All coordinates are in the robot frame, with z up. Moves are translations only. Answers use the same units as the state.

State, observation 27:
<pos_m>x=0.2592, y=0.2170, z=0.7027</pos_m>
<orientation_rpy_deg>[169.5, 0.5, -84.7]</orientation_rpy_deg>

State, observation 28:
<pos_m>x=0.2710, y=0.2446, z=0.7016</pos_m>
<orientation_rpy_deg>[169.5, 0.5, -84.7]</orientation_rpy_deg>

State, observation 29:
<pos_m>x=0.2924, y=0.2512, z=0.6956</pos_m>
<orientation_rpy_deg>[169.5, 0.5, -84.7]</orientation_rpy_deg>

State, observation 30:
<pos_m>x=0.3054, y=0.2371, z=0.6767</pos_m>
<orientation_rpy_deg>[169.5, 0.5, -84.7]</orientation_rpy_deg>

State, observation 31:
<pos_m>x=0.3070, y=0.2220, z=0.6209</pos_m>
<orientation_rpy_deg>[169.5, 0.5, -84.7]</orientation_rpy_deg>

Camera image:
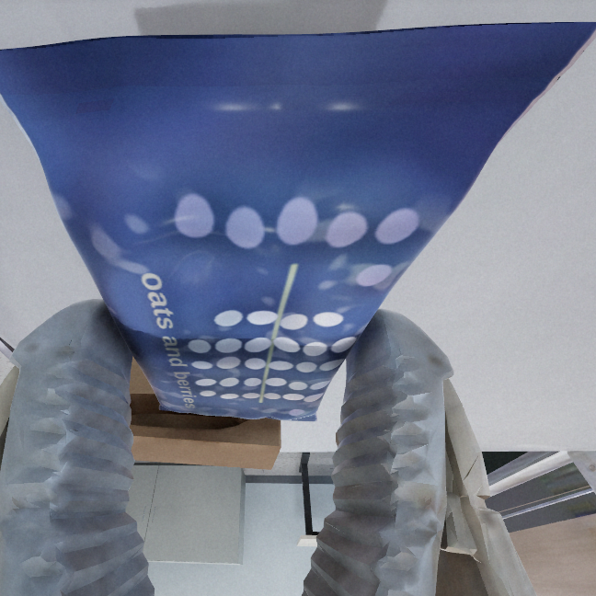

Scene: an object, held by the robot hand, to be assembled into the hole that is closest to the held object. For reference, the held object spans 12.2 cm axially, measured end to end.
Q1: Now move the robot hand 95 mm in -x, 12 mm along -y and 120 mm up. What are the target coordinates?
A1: x=0.2120, y=0.2100, z=0.7409
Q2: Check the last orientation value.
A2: [169.5, 0.5, -84.7]
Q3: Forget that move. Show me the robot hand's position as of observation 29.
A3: x=0.2924, y=0.2512, z=0.6956
